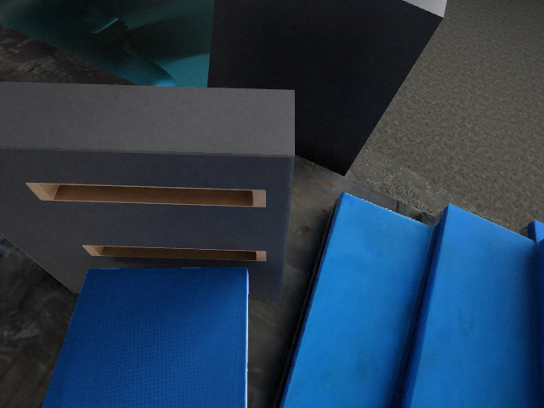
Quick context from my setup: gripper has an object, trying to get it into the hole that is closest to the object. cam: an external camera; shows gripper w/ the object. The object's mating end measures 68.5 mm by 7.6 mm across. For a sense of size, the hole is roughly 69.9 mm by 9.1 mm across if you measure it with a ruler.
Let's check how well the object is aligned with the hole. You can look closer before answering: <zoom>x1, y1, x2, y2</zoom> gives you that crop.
<zoom>20, 128, 300, 408</zoom>
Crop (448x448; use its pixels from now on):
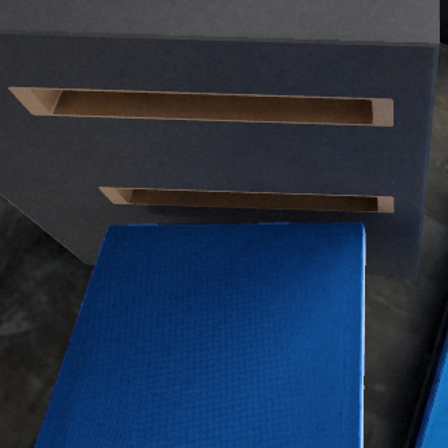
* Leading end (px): (241, 226)
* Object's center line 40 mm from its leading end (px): (213, 386)
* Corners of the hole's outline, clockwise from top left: (114, 188), (377, 197), (378, 211), (127, 203)
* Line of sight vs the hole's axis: 65 degrees
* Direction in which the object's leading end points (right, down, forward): [0.01, -0.83, 0.55]
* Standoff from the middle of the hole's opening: 6.2 mm
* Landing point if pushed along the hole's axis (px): (245, 205)
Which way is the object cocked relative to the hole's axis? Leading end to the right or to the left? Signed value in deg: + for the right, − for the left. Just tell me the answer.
-1
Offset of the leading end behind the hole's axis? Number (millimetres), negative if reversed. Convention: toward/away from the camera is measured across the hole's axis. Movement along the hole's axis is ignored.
3.5
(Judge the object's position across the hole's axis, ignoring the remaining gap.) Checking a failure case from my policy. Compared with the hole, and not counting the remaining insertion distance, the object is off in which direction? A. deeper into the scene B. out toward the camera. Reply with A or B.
A
